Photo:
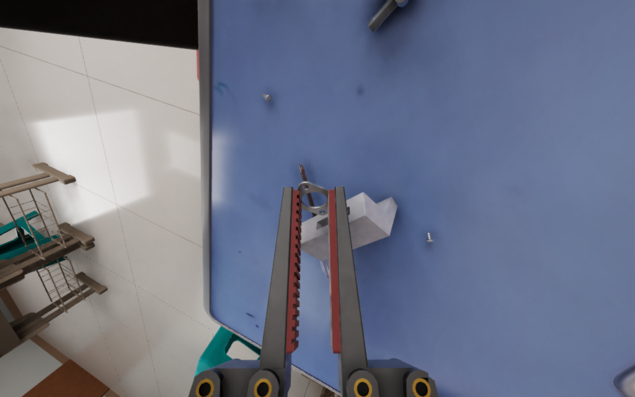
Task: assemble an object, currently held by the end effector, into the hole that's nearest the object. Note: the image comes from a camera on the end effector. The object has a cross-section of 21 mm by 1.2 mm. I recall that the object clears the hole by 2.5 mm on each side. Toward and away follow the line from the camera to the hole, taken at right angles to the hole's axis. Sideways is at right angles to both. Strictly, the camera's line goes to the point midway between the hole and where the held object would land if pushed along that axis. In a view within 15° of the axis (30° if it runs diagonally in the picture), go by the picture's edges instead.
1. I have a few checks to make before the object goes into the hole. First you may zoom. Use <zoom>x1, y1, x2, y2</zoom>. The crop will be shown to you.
<zoom>270, 140, 400, 270</zoom>
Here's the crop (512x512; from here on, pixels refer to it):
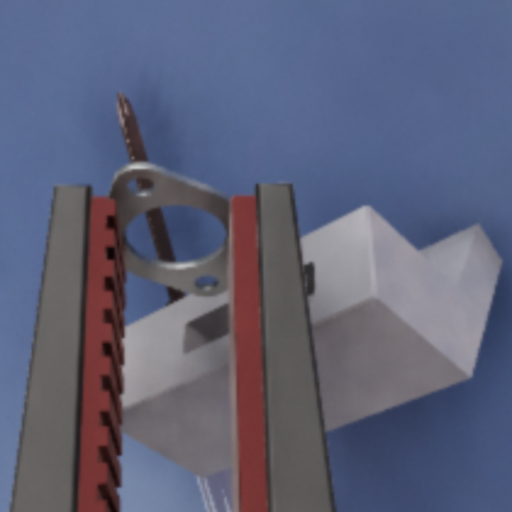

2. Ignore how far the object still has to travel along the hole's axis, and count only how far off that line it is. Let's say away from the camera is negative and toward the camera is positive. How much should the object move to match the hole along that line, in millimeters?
-2.1 mm

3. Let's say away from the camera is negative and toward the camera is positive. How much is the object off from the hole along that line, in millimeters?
+2.1 mm

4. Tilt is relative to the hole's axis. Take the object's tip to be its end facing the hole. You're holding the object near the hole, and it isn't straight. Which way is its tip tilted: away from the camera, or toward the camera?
away

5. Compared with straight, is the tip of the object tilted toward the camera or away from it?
The tip is tilted 16.2° away from the camera.

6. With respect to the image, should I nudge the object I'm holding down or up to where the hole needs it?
up

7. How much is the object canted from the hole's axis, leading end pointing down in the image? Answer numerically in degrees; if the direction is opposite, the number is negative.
12.3

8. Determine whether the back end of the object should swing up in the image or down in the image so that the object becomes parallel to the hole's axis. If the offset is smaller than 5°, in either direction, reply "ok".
down

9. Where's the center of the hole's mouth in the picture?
x=246, y=309

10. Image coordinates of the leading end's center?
x=215, y=293

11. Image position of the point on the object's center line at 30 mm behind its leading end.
x=130, y=167

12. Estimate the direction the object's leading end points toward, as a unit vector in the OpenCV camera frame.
[0.38, 0.57, 0.73]

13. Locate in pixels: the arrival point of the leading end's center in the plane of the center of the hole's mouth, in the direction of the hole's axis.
x=250, y=318
